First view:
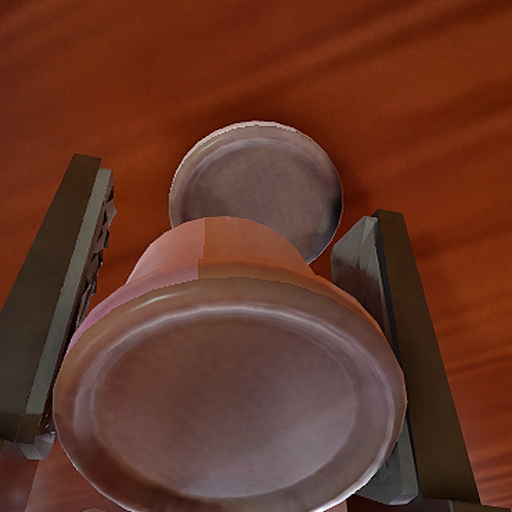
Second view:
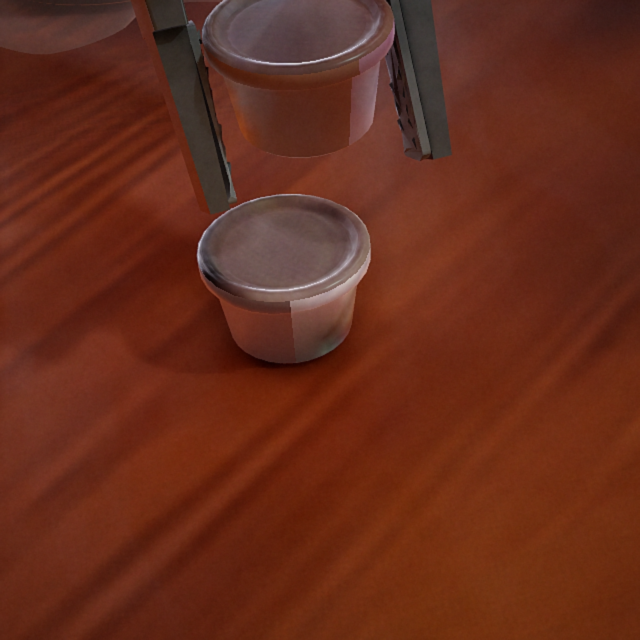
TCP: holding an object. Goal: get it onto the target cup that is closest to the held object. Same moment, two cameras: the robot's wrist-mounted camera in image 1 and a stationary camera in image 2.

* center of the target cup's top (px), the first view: (255, 211)
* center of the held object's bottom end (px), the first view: (220, 292)
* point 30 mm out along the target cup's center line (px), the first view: (273, 291)
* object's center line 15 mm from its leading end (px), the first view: (224, 359)
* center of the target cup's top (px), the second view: (283, 242)
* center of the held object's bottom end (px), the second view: (307, 121)
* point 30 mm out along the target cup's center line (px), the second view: (272, 135)
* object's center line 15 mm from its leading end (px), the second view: (301, 63)
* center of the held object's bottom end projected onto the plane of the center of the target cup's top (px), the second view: (316, 229)
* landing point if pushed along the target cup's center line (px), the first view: (217, 212)
